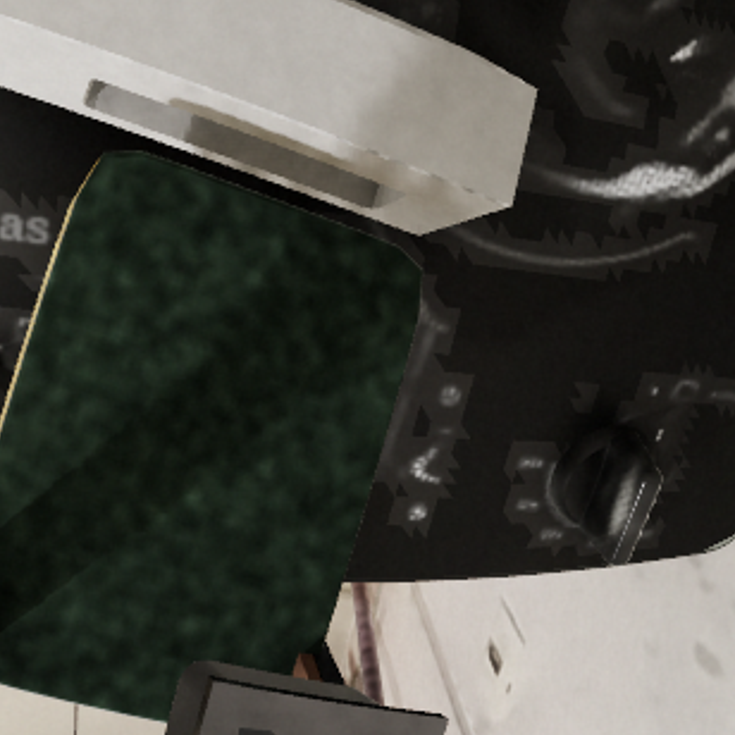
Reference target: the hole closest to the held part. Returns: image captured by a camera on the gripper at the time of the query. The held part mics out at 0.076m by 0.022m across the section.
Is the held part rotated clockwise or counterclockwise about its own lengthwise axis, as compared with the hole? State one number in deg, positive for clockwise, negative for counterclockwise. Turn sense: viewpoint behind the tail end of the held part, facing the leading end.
1
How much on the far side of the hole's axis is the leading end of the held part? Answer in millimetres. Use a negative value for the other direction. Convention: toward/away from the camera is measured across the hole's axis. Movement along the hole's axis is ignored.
-15
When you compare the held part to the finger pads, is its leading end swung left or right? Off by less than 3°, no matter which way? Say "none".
none
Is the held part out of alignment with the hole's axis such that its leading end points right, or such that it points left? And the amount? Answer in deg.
0°
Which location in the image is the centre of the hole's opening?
(242, 148)
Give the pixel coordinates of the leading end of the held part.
(262, 202)
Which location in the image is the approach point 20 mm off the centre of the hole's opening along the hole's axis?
(217, 229)
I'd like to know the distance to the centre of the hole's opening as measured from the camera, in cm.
21.6 cm
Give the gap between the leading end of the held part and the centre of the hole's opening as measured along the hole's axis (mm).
15
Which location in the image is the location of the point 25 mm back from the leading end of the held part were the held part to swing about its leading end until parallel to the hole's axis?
(228, 315)
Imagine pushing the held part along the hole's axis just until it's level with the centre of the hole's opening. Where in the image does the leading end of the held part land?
(282, 138)
